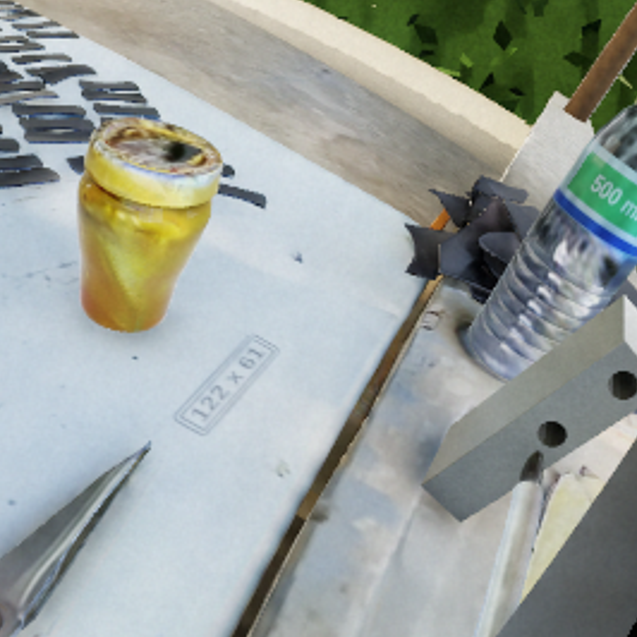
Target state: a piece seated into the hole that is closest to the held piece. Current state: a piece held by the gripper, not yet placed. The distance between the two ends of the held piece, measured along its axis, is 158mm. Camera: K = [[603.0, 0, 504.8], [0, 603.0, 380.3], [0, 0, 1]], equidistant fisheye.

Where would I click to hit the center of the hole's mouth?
(551, 434)
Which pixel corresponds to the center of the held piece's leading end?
(538, 454)
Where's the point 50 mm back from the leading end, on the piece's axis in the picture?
(512, 551)
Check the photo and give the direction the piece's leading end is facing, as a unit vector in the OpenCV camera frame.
[0.18, -0.44, 0.88]
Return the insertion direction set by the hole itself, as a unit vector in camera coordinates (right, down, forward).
[0.18, -0.45, 0.88]
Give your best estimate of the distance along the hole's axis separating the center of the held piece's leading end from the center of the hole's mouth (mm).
15 mm
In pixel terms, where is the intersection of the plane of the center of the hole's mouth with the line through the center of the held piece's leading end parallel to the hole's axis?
(543, 432)
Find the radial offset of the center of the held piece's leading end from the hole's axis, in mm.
3 mm
